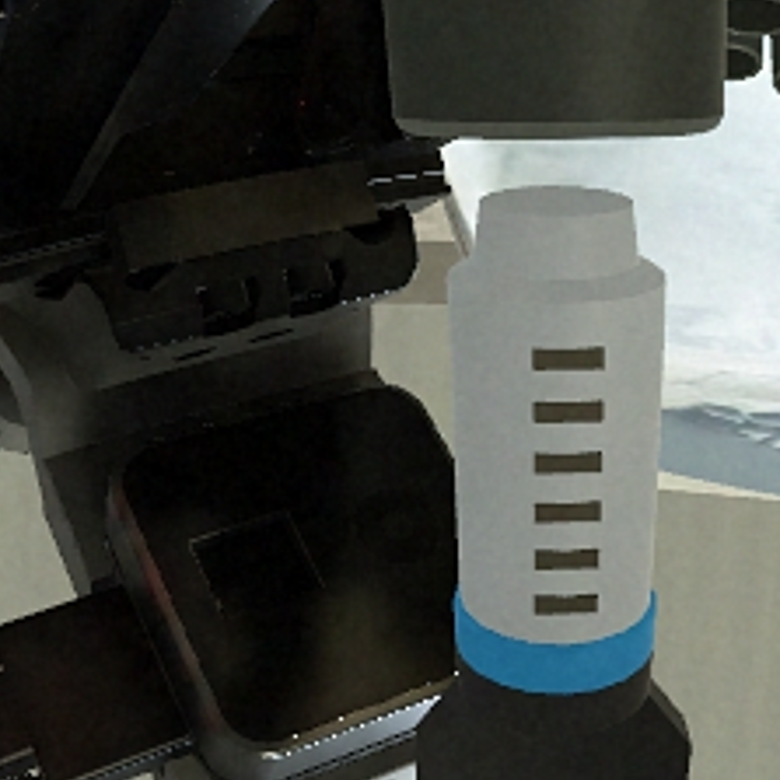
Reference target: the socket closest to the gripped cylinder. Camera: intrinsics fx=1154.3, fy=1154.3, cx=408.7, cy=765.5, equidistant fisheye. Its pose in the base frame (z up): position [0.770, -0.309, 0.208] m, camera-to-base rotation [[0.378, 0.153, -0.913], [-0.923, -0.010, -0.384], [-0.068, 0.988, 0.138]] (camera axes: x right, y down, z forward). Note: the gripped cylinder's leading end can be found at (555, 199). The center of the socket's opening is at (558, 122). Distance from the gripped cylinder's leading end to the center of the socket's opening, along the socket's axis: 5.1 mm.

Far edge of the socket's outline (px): (558, 111)
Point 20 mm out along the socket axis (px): (566, 408)
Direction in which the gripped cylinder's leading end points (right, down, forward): [-0.06, -0.77, -0.64]
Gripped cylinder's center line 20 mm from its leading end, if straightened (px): (562, 478)
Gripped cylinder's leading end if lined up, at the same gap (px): (561, 198)
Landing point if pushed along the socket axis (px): (553, 123)
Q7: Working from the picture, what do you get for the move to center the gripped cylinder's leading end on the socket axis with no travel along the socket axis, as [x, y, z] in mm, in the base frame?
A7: [-0.3, -0.6, -0.3]
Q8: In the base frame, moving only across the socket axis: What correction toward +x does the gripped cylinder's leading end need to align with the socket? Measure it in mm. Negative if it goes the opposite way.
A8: -0.3
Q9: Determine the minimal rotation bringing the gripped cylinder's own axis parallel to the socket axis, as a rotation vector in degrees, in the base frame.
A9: [0, 3, 1]
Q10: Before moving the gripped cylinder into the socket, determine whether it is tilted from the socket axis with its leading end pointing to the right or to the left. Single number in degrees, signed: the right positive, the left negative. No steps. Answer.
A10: 1
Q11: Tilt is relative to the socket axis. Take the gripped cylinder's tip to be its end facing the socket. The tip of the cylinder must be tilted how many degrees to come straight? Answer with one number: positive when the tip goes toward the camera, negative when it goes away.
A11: -3°
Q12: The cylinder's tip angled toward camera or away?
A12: toward
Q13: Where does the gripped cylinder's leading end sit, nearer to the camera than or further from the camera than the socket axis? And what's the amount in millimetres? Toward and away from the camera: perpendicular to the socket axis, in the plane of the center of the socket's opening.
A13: Hard to tell from this view: probably between 10.0 mm nearer and 1.0 mm further. A closer look or another angle would help.
